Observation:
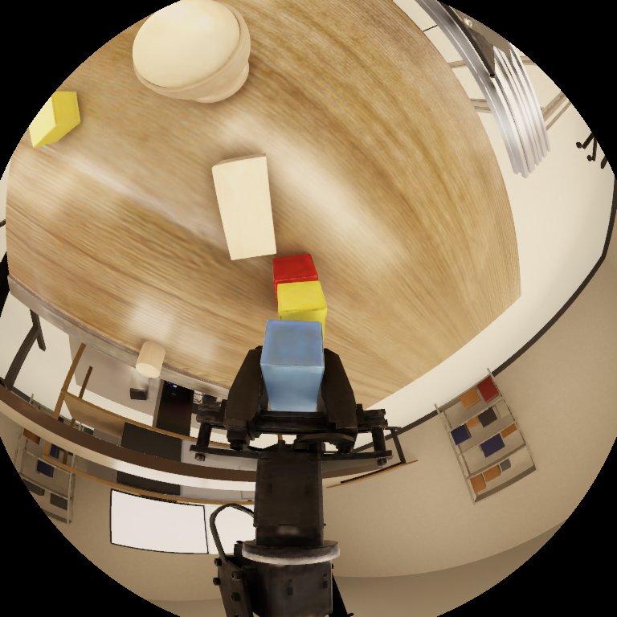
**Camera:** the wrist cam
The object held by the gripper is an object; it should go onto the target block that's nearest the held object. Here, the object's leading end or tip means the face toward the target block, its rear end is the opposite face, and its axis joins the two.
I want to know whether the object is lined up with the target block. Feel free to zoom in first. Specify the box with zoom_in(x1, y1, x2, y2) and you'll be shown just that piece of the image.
zoom_in(220, 280, 360, 420)
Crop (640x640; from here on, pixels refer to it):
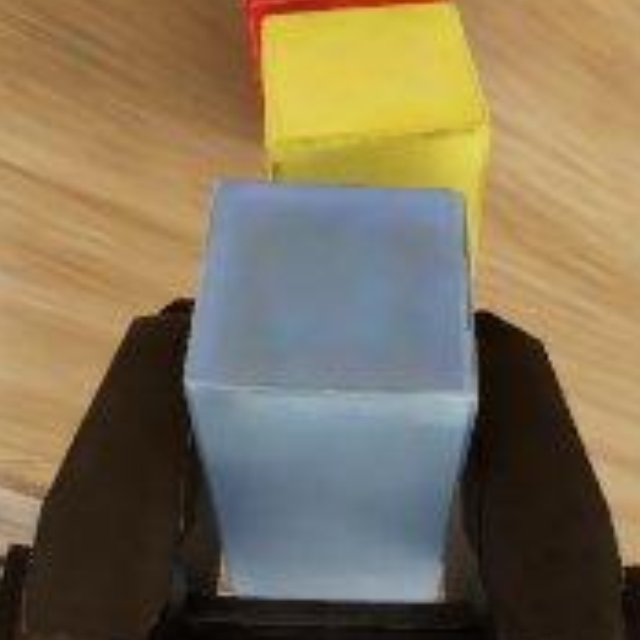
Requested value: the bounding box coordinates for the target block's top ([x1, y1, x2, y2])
[265, 125, 496, 407]
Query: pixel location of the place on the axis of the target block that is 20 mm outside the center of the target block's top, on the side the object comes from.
x=399, y=399
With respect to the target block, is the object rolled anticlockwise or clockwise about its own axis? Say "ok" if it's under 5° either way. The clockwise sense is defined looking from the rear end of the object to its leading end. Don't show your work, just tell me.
ok
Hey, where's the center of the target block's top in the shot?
x=378, y=286
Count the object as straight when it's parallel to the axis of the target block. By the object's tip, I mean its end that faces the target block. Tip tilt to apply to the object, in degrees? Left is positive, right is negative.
+9°
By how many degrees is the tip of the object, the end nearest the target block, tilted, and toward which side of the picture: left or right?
9° to the right
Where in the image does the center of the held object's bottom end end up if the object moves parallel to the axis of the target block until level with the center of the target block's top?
x=332, y=282
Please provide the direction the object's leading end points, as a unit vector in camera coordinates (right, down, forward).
[0.00, -0.68, 0.73]
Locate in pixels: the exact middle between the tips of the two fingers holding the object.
x=337, y=360
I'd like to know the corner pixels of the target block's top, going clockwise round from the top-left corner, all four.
x=265, y=145, x=496, y=125, x=460, y=388, x=287, y=407
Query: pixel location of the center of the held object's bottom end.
x=339, y=330
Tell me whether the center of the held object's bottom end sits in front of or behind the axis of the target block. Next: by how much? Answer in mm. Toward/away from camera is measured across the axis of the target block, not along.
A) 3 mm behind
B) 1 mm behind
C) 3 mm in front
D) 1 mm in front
C
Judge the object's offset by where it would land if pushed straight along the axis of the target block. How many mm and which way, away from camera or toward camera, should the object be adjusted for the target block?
3 mm away from the camera.
